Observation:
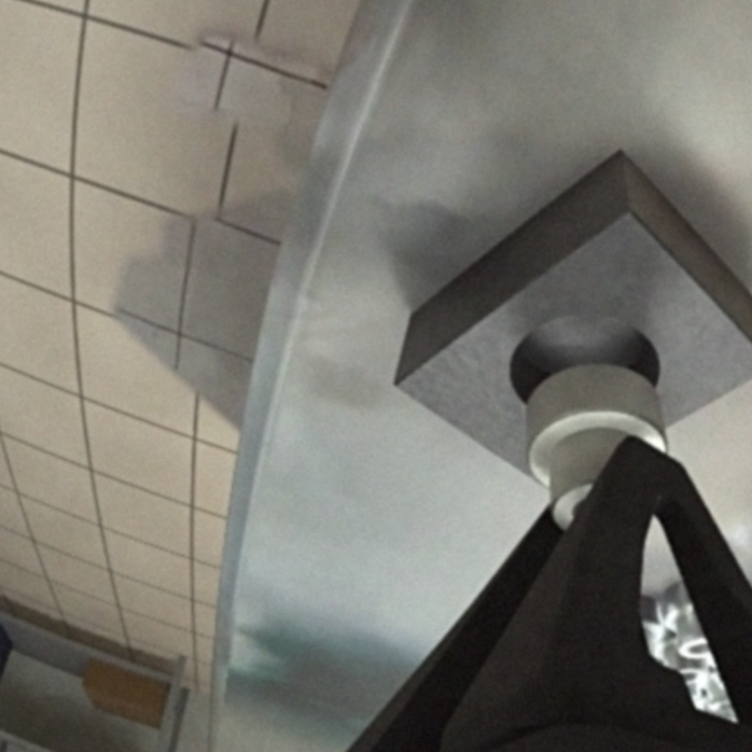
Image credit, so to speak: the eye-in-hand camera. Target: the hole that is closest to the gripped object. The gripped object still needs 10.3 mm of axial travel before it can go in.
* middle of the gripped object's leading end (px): (593, 413)
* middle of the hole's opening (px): (584, 373)
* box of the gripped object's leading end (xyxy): [526, 364, 660, 456]
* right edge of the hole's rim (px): (660, 370)
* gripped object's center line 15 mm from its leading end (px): (598, 467)
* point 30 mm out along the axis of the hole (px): (588, 479)
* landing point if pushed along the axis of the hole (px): (592, 380)
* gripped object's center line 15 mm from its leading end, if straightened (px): (596, 467)
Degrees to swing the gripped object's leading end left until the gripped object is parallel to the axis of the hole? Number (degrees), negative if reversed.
-2
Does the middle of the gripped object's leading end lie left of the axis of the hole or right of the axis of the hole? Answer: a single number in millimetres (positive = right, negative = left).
1.6
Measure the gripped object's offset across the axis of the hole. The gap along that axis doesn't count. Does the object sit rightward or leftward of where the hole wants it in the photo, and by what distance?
Rightward, 1.6 mm
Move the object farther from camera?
No
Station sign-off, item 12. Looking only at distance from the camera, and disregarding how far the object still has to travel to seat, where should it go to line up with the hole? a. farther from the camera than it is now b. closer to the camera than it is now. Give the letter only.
b
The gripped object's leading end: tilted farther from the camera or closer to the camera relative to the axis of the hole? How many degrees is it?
0°
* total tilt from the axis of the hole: 2°
